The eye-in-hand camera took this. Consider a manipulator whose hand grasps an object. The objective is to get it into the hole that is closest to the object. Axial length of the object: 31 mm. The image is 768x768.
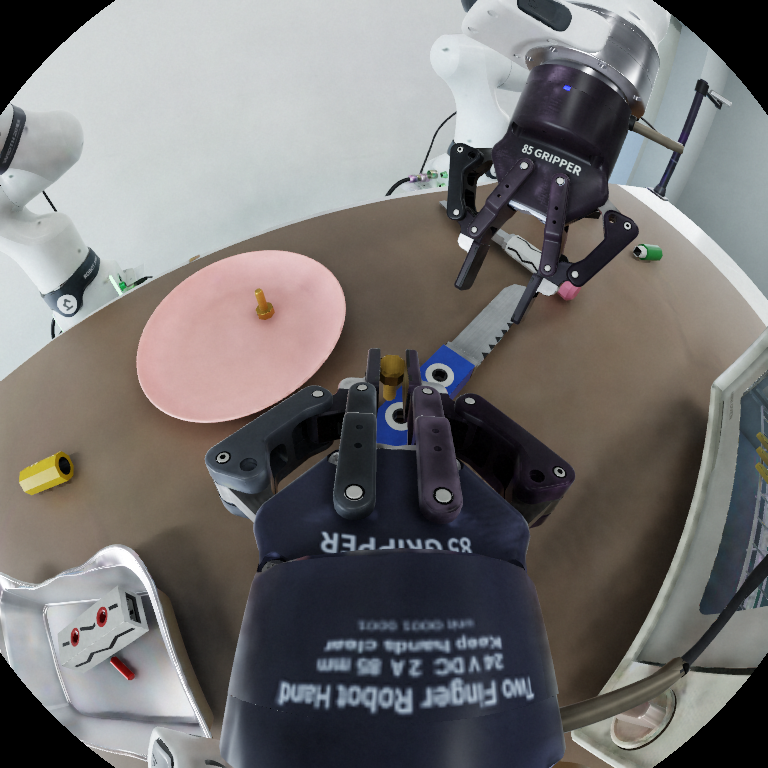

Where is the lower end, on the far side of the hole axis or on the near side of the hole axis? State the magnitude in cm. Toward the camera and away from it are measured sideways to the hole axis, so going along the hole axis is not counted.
0.2 cm to the far side
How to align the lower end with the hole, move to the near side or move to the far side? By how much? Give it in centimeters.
0.2 cm to the near side
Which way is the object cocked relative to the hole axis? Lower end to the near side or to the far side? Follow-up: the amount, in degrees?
5° to the near side
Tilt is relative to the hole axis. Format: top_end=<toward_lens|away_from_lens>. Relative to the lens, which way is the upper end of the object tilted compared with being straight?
top_end=away_from_lens
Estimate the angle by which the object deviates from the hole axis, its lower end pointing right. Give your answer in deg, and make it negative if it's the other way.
-1
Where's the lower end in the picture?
[389, 396]
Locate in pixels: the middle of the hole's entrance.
[400, 415]
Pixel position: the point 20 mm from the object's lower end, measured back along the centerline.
[391, 376]
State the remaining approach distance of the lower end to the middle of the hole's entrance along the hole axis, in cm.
1.9 cm
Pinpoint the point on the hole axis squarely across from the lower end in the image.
[402, 401]
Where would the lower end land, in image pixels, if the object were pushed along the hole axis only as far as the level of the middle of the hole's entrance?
[388, 411]
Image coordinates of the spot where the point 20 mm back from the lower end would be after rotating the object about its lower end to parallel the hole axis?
[390, 379]
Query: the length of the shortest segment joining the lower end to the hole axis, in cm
0.9
